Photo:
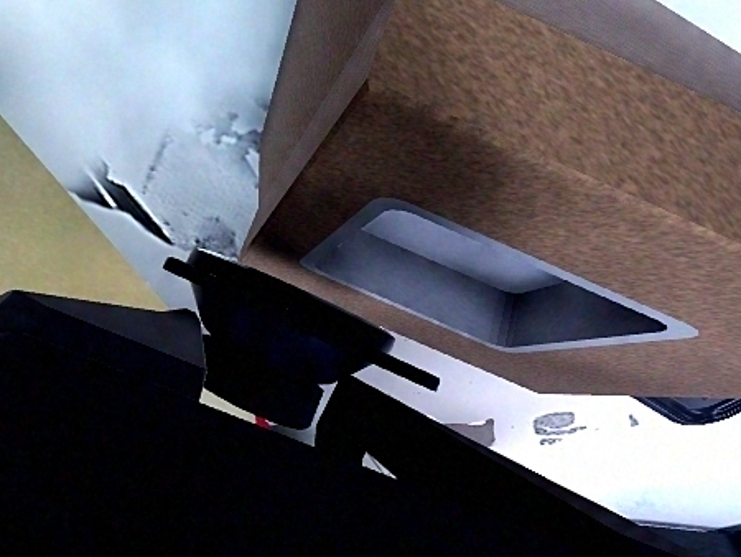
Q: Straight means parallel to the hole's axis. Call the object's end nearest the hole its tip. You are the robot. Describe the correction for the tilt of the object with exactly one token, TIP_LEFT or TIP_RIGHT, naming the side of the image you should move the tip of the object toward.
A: TIP_LEFT
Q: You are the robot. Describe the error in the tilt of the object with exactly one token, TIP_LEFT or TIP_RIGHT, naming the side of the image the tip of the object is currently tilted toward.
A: TIP_RIGHT
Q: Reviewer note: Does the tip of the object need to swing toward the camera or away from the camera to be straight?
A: The tip needs to swing 10.4° away from the camera.
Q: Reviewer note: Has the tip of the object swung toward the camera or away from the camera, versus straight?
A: The tip has swung 10.4° toward the camera.
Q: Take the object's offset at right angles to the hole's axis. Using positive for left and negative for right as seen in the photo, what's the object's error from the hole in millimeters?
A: +33.4 mm
